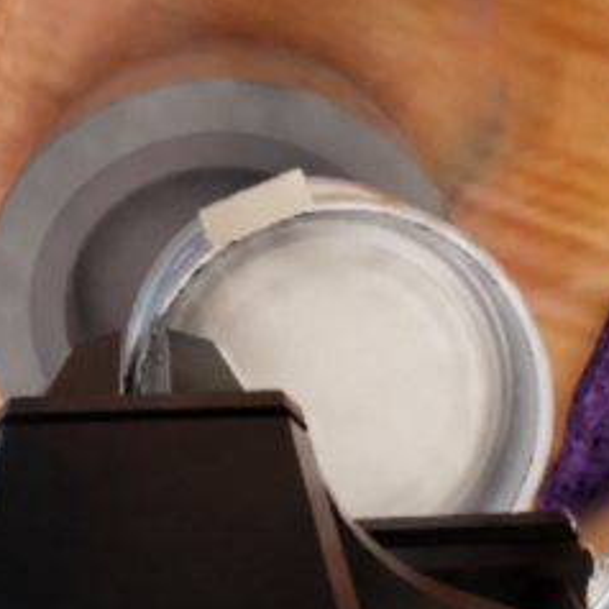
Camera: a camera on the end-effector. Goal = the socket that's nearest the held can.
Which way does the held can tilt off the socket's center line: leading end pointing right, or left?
Left
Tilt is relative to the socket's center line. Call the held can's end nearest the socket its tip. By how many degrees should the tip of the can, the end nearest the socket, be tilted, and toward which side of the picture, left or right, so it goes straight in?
6° to the right
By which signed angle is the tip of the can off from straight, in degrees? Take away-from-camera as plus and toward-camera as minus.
+14°
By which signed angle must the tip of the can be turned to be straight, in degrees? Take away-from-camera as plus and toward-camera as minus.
-14°
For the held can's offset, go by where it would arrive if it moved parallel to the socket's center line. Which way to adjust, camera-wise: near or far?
Far.
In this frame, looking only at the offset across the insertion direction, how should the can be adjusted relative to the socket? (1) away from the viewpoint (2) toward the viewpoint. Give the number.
1
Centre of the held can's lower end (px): [309, 360]
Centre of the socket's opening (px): [222, 316]
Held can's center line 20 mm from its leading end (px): [328, 391]
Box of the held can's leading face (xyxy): [125, 177, 489, 542]
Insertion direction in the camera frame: [0.02, -0.27, 0.96]
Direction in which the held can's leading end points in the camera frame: [-0.08, -0.02, 1.00]
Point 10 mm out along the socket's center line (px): [221, 338]
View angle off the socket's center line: 26°
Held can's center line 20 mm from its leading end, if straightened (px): [315, 420]
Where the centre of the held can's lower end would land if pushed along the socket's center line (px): [300, 273]
